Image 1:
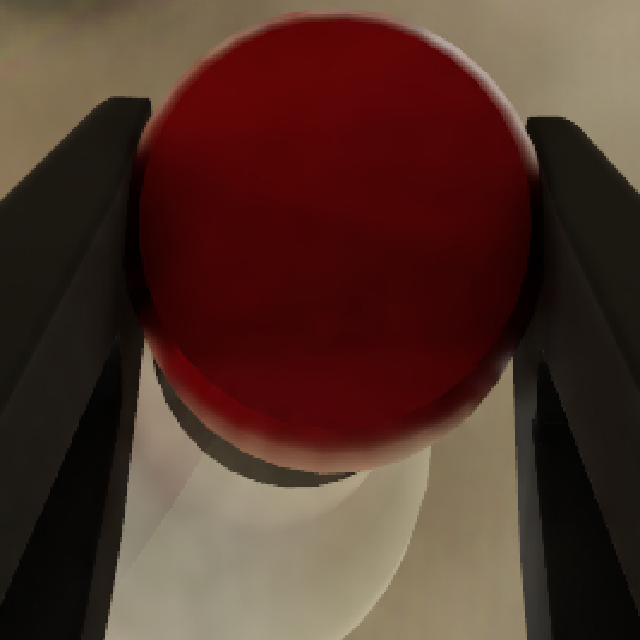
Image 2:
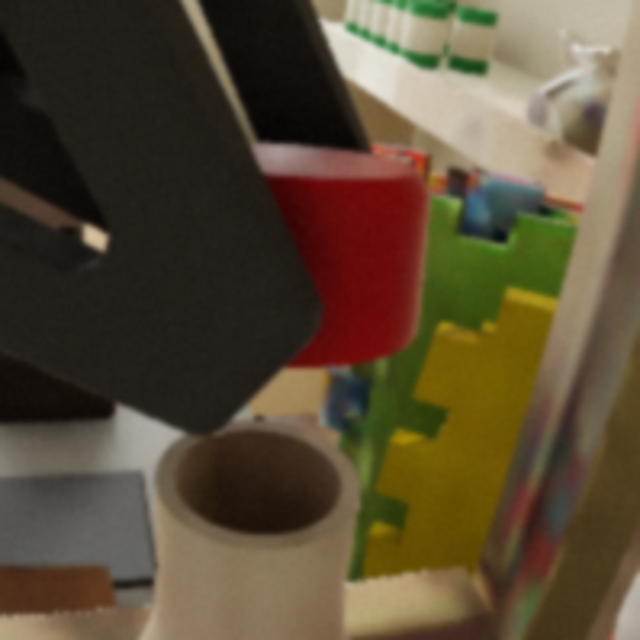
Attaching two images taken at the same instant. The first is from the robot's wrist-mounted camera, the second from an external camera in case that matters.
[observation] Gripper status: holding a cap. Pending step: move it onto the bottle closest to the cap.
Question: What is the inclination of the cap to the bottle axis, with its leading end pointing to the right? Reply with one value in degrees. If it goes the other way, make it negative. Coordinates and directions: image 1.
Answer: +8
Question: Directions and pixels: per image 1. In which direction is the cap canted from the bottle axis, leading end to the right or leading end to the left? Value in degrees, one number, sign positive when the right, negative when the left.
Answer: +8
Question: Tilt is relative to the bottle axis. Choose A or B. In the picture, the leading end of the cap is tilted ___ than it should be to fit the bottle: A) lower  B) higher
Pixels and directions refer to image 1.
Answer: B
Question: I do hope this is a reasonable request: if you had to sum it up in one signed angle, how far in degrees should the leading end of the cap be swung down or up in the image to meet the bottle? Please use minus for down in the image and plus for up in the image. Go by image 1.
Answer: -5°
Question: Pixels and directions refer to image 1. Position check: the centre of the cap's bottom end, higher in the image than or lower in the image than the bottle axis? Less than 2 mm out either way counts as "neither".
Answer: neither
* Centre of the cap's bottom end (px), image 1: [333, 255]
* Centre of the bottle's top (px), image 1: [297, 325]
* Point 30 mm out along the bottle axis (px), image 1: [365, 216]
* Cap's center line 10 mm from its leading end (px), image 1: [334, 226]
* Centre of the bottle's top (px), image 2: [258, 478]
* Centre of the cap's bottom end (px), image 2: [278, 316]
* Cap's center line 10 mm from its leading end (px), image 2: [285, 207]
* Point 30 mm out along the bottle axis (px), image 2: [284, 198]
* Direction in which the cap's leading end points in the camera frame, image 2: [-0.10, 0.94, 0.33]
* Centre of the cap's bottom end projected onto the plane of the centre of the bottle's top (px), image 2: [263, 478]
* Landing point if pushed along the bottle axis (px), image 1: [294, 318]
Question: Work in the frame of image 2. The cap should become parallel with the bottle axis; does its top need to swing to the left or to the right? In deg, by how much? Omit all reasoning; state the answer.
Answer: 2 degrees right
